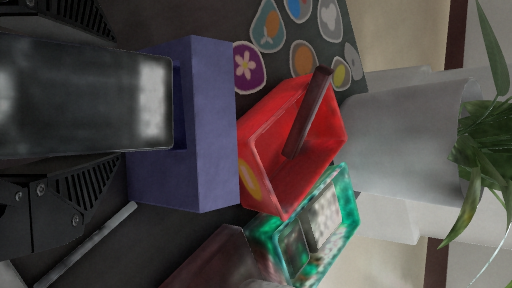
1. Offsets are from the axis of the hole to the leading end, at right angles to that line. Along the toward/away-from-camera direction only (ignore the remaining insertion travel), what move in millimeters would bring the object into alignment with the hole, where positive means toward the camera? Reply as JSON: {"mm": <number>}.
{"mm": -15.8}

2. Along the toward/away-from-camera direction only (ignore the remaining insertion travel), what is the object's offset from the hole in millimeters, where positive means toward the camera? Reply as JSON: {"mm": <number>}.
{"mm": 15.8}

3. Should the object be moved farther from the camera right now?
Yes

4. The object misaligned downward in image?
No

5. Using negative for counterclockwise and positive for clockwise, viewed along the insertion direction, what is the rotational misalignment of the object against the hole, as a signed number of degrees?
+5°
